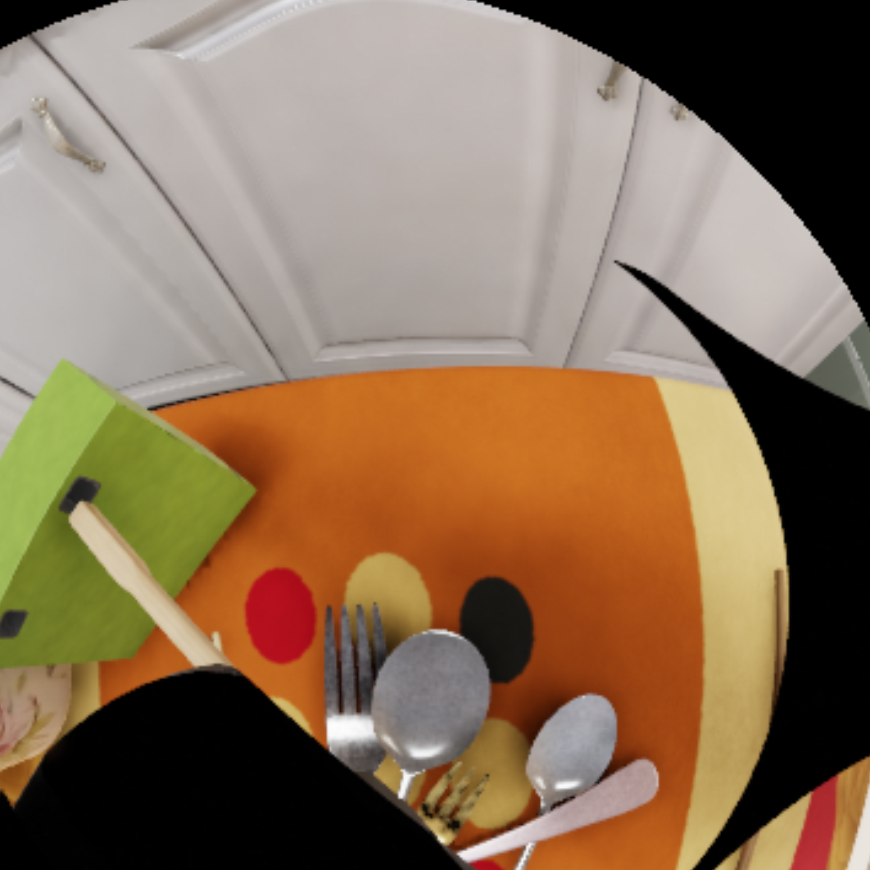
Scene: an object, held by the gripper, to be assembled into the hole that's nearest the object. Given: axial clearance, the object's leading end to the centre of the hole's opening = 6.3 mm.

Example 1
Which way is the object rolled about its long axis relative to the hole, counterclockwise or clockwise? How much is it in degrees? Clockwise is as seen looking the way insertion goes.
Can't tell exactly from this view: somewhere between 28° clockwise and 5° counterclockwise. A closer look or another angle would help.

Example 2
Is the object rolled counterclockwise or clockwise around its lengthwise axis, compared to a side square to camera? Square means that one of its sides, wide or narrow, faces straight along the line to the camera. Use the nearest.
counterclockwise

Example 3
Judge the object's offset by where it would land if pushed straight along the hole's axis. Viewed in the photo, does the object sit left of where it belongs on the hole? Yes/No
Yes

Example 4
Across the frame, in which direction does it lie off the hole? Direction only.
left

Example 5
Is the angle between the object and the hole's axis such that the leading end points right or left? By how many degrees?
0°

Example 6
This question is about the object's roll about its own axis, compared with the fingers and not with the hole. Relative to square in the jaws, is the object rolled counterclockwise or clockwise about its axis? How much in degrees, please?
Unclear from this view: probably between 20° clockwise and 13° counterclockwise. A closer look or another angle would help.
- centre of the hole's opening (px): [79, 496]
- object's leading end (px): [79, 511]
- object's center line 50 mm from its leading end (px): [192, 642]
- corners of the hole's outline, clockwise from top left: [78, 477], [100, 485], [81, 514], [59, 508]
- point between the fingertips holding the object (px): [371, 807]
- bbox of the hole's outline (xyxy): [59, 477, 100, 514]
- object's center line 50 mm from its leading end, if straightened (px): [191, 642]
